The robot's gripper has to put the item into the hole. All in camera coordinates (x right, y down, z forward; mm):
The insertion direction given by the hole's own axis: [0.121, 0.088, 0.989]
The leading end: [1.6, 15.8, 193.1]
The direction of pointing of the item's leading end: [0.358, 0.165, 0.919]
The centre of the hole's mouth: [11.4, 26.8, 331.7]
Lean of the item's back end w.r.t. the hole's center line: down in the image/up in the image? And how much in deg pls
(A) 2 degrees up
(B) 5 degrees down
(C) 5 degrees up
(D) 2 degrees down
C

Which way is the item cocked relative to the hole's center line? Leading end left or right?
right

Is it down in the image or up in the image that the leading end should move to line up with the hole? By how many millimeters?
1.2 mm up

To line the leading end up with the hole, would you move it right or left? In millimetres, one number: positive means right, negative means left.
-7.2
